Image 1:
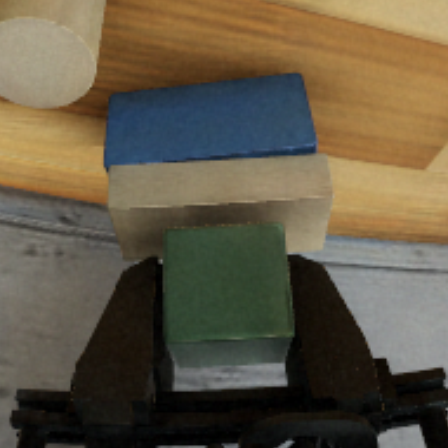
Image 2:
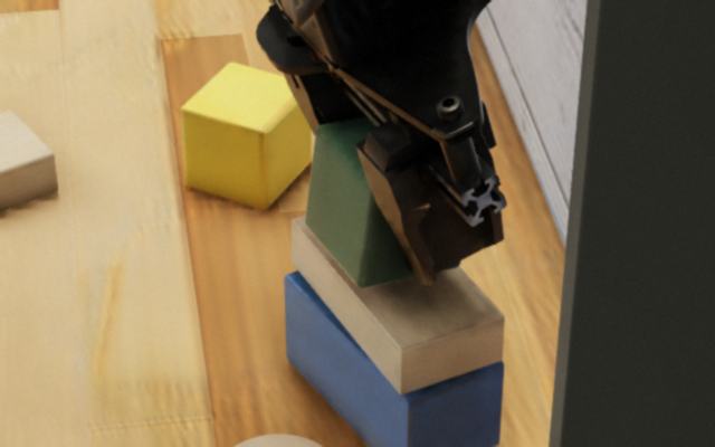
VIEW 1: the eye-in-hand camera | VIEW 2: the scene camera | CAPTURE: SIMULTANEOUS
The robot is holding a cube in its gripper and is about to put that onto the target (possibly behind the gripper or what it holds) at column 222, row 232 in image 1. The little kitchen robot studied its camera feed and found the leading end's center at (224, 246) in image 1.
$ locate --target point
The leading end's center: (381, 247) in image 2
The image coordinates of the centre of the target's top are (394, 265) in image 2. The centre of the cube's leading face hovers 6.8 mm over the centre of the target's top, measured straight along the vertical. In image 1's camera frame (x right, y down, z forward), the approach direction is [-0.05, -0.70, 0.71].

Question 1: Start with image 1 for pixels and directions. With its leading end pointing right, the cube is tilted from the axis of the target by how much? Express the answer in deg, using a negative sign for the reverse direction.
0
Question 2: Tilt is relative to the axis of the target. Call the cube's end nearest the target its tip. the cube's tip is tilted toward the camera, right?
yes
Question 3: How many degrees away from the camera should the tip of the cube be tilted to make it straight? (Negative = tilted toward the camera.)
6°
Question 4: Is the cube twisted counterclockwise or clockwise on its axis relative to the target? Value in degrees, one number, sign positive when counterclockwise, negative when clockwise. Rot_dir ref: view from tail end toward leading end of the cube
0
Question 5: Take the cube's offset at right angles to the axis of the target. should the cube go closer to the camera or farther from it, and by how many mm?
farther from the camera, 4 mm
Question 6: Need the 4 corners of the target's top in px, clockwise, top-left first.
(106, 208), (335, 195), (324, 250), (122, 262)
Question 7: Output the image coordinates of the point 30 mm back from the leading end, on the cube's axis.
(230, 354)
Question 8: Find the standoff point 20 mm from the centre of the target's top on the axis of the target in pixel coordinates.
(226, 296)
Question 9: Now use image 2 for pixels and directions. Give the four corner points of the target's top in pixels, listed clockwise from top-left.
(290, 218), (388, 188), (506, 315), (401, 350)
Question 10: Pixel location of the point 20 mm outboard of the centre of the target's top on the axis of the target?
(396, 200)
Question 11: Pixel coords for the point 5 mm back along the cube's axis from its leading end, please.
(383, 230)
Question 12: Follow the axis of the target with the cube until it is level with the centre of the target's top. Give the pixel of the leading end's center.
(381, 268)
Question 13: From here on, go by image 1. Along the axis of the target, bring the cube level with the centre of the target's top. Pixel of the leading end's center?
(223, 225)
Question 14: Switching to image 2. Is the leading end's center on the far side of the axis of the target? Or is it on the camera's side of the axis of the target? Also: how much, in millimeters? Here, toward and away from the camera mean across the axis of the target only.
Camera's side, 2 mm
